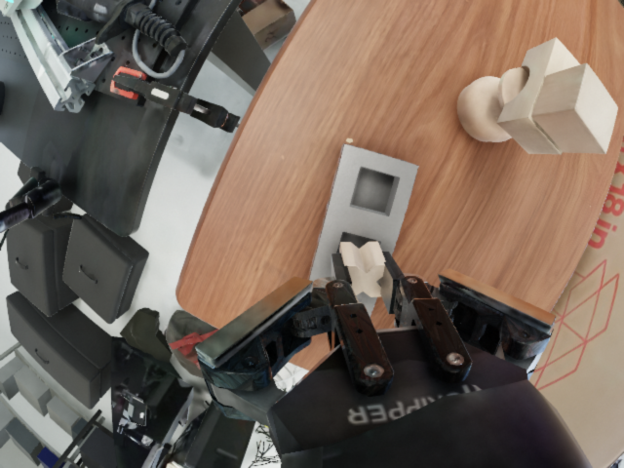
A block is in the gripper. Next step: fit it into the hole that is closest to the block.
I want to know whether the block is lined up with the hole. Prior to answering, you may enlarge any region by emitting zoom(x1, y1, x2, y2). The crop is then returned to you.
zoom(290, 210, 390, 310)
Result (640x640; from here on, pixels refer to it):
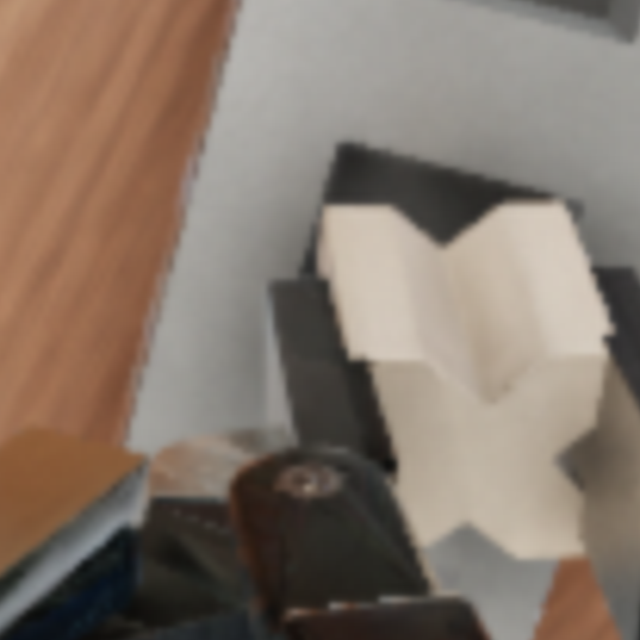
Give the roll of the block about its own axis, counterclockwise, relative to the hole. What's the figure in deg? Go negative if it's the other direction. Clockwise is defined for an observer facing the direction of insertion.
13.9
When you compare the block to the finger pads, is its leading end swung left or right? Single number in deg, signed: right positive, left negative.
0.1
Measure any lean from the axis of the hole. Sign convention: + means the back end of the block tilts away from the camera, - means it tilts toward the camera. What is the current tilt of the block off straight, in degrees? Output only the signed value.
+16.7
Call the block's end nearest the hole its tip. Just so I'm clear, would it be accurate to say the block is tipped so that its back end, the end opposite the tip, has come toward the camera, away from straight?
No
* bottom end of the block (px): [434, 305]
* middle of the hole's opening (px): [427, 292]
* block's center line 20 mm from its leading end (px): [466, 431]
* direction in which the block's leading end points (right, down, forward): [-0.01, -0.50, 0.87]
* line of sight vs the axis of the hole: 18.9°
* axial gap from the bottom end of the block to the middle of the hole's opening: 0.0054 m
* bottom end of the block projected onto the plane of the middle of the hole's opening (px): [429, 288]
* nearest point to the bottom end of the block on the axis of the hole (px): [432, 309]
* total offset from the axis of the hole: 0.0004 m
